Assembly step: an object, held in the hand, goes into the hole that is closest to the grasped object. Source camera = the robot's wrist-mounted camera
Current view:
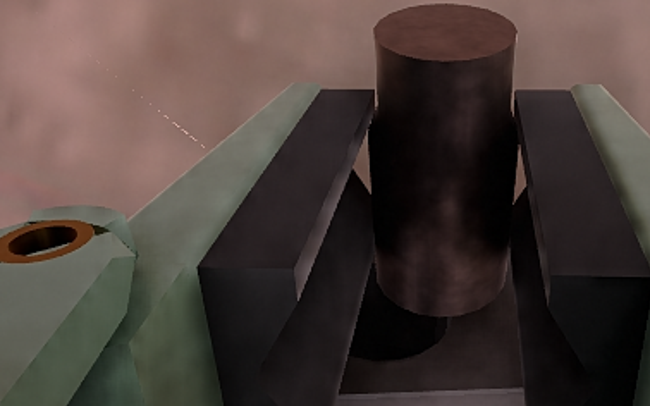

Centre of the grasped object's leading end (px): [440, 270]
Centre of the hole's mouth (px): [380, 308]
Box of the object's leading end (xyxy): [376, 229, 506, 317]
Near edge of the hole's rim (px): [374, 360]
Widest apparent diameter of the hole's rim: 145 px
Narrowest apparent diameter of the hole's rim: 97 px
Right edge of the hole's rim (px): [453, 313]
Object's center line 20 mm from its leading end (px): [442, 159]
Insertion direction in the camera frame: [-0.07, 0.80, 0.59]
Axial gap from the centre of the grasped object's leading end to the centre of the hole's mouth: 9.0 mm
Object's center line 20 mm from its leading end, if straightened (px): [453, 155]
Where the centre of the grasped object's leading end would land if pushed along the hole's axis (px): [436, 313]
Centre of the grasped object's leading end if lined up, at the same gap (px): [382, 264]
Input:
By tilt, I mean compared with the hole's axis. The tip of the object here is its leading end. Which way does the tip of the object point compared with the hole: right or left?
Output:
Right
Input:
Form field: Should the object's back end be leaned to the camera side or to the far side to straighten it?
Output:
The back end should be leaned 3° to the far side.
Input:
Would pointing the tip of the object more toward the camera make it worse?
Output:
No
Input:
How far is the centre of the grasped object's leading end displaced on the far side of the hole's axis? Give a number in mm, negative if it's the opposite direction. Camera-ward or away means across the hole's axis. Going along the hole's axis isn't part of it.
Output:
-0.5
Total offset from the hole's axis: 9.0 mm
